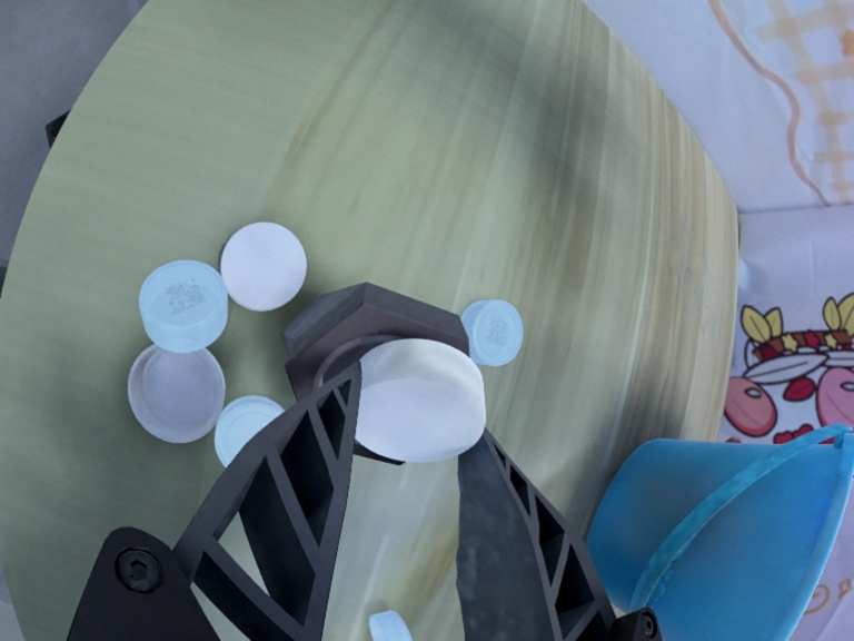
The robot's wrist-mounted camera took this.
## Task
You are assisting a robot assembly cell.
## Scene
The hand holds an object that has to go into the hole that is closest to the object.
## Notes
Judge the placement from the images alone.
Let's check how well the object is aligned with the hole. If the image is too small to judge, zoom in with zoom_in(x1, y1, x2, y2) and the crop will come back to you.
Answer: zoom_in(210, 230, 530, 550)
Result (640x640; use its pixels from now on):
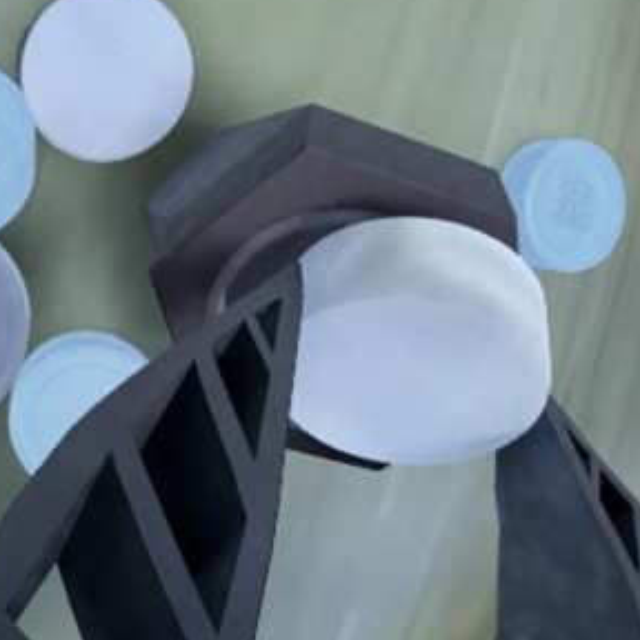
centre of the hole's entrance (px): (346, 335)
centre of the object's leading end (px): (413, 315)
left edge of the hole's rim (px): (218, 340)
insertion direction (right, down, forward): [-0.09, -0.43, 0.90]
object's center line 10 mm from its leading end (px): (409, 379)
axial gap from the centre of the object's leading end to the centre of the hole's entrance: 5.1 mm
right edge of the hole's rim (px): (476, 328)
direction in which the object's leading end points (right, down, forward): [0.03, -0.61, 0.79]
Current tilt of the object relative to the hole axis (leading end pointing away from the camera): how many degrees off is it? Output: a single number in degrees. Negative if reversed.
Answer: -12
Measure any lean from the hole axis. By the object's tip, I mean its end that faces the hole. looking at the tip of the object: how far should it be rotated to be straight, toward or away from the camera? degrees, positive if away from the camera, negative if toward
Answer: +12°
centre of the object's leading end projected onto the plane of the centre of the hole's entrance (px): (411, 292)
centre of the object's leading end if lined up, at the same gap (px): (346, 359)
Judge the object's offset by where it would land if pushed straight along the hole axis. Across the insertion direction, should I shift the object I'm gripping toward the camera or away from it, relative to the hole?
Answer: I should shift it away from the camera.
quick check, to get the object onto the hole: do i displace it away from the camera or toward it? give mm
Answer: away from the camera, 6.4 mm
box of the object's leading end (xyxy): [284, 214, 545, 393]
